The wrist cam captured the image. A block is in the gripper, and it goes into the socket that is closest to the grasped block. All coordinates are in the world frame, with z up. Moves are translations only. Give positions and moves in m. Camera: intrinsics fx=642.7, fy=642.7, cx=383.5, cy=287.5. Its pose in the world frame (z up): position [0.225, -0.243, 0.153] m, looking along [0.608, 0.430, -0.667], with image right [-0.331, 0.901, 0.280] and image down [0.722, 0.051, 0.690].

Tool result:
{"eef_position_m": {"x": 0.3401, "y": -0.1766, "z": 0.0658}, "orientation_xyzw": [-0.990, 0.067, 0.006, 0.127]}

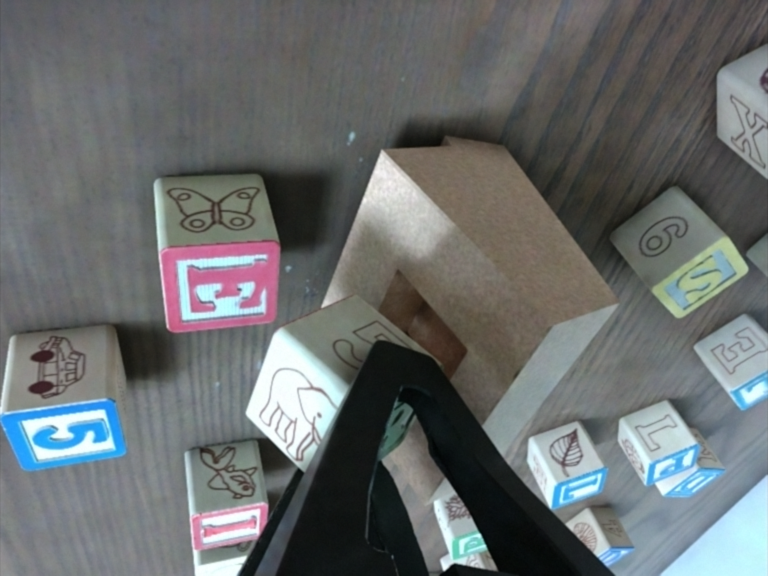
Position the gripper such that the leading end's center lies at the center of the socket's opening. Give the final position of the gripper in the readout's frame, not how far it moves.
{"x": 0.3382, "y": -0.1666, "z": 0.0599}
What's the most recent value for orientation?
[-0.990, 0.067, 0.006, 0.127]
